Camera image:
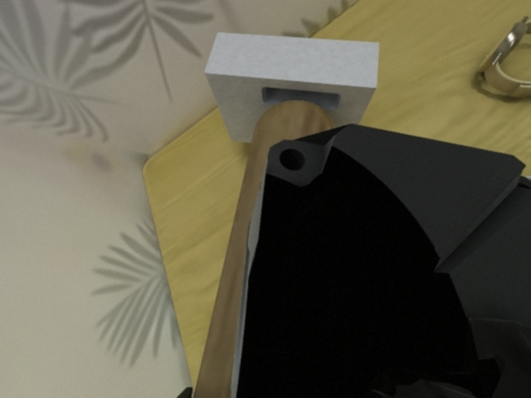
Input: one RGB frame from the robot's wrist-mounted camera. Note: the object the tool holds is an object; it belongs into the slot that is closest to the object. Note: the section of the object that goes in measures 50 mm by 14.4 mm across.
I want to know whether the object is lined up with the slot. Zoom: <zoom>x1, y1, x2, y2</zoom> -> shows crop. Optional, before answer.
<zoom>240, 40, 370, 170</zoom>
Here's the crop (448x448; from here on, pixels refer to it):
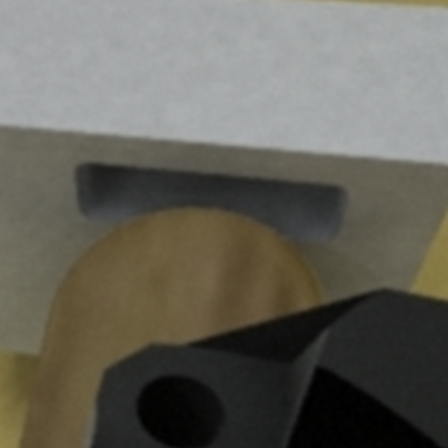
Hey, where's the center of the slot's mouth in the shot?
(207,203)
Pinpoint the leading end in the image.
(203,227)
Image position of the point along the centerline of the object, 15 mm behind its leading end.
(192,292)
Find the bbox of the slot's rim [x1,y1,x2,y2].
[72, 160, 353, 244]
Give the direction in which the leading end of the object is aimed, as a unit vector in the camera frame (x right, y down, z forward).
[0.18, -0.94, 0.30]
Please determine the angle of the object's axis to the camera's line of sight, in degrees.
50
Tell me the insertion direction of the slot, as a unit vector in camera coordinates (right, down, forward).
[0.18, -0.94, 0.30]
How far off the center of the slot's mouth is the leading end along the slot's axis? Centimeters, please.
0.2 cm
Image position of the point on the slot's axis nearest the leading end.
(205,213)
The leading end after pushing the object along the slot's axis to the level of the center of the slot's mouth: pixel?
(205,217)
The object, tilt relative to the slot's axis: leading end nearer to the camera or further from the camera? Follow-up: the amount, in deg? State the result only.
0°
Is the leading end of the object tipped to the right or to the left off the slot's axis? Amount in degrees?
0°
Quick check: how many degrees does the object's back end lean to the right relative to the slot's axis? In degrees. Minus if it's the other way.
0
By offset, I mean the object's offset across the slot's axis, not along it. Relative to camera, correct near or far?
Near
